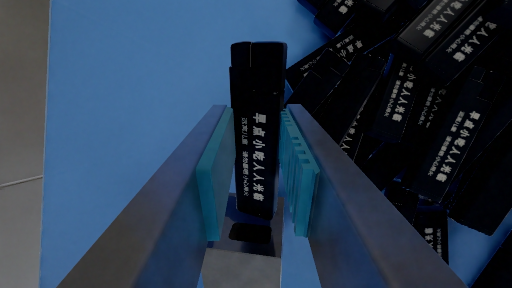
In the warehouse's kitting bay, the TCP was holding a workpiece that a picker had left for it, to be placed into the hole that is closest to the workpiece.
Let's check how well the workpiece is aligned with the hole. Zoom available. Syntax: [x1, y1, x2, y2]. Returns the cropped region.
[80, 28, 340, 288]
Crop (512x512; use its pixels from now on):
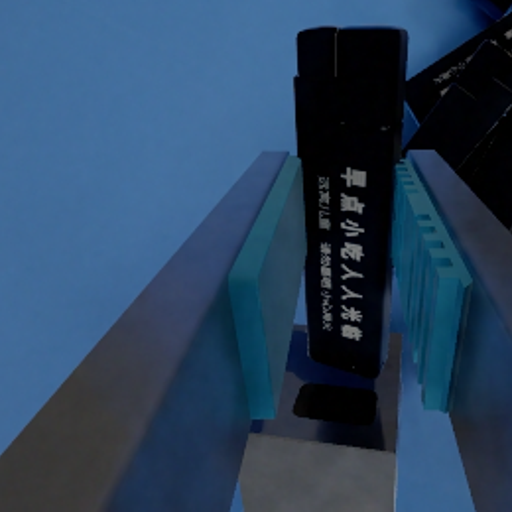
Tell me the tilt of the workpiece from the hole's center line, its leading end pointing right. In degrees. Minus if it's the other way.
-1
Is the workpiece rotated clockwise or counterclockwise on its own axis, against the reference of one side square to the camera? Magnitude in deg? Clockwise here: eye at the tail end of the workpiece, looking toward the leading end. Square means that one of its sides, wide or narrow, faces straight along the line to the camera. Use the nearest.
22 deg clockwise
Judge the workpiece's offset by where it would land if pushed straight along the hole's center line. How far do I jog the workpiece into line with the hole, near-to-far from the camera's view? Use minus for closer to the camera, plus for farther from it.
-6.3 mm
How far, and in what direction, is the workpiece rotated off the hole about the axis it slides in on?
13 degrees clockwise
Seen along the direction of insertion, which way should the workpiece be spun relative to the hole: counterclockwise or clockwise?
It should be spun counterclockwise.
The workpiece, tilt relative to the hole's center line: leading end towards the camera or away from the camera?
away
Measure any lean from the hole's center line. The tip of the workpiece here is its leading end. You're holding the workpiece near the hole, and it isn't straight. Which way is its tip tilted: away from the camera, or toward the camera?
away
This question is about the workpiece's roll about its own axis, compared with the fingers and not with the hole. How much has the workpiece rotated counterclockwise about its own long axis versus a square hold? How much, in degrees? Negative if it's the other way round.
-23
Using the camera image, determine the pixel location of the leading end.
(347, 356)
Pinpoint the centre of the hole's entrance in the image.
(335, 402)
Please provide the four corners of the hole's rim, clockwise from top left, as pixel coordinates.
(302, 381), (378, 390), (373, 426), (289, 415)
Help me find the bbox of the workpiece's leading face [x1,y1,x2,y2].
[305, 334, 389, 383]
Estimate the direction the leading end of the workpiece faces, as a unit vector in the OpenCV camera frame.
[0.00, 0.90, 0.44]
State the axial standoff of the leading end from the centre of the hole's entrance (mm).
9.3
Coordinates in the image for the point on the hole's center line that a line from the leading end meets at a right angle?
(334, 373)
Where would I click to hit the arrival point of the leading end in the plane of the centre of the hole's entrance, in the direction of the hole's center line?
(348, 384)
